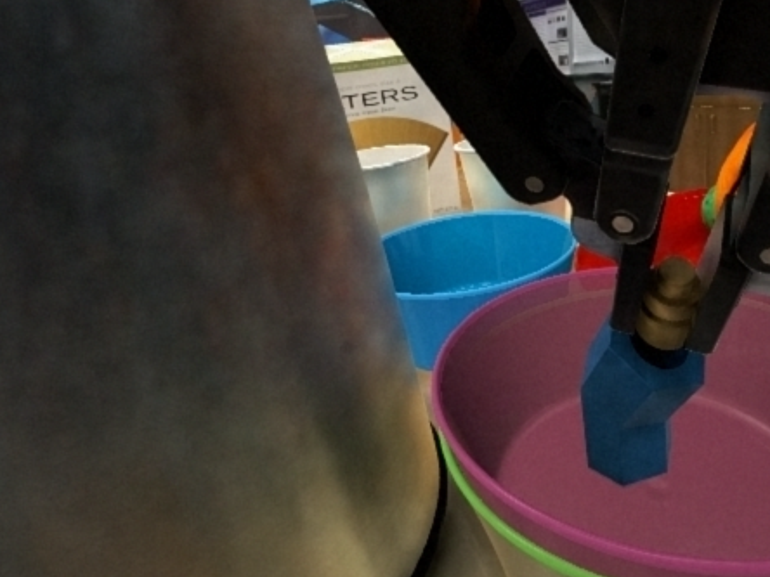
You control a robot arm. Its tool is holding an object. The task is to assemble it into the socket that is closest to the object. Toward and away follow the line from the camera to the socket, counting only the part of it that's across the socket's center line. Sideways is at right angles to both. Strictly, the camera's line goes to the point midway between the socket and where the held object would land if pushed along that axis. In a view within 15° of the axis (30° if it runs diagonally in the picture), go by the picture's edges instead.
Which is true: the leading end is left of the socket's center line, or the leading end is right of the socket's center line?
left

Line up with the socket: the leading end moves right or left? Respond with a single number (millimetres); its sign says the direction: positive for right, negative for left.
1.5

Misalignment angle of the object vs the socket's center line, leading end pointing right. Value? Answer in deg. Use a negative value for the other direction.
11

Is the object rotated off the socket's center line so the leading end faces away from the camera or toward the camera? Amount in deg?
away, 11°

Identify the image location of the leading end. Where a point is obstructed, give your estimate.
(663, 324)

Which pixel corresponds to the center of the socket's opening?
(658, 340)

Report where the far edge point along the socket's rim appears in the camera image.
(672, 321)

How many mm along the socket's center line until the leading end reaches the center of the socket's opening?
4.6 mm

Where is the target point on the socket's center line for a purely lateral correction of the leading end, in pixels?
(665, 331)

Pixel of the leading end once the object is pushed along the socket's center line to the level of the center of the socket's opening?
(656, 332)

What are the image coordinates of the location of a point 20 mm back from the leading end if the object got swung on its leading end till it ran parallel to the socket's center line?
(697, 280)
